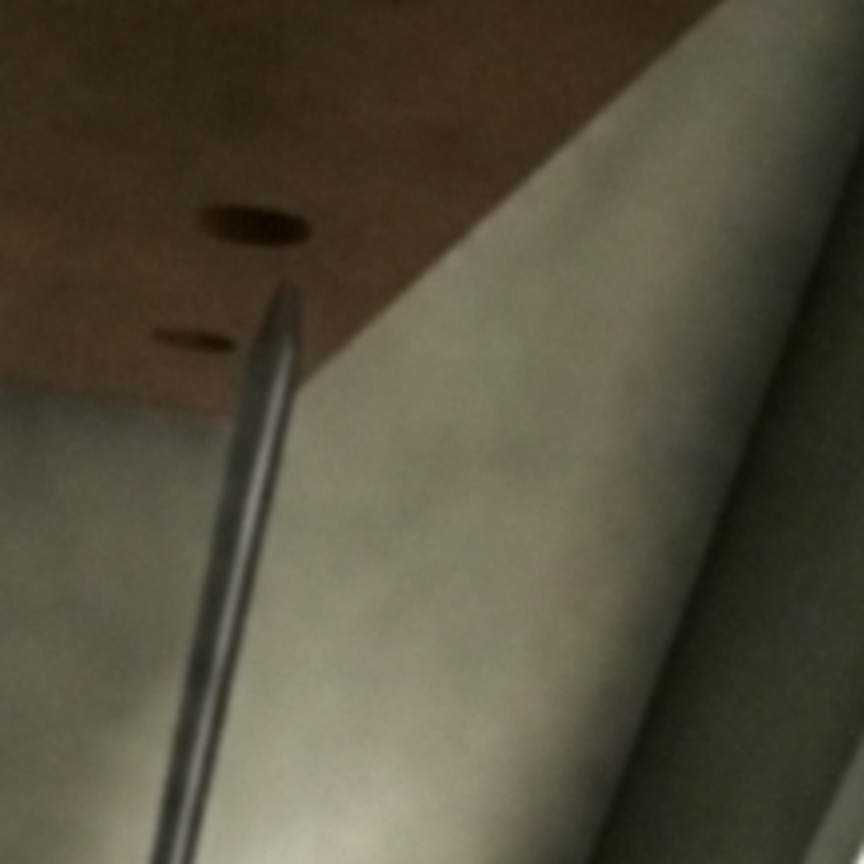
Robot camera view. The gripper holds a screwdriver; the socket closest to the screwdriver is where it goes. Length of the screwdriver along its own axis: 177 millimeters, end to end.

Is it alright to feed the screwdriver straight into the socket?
No. Tilt the screwdriver's back end 2.6° to the left and 11.3° toward the viewer, pivoting on its leading end. Shift the screwdriver 3.9 mm to the left and 2.7 mm toward the viewer. Then push it straight in.
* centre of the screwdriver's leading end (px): (289, 282)
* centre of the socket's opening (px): (250, 226)
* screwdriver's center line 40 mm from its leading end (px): (181, 809)
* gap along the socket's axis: 2.3 mm
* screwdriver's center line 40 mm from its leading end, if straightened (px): (160, 825)
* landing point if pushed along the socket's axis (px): (298, 243)
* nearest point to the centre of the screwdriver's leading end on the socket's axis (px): (241, 266)
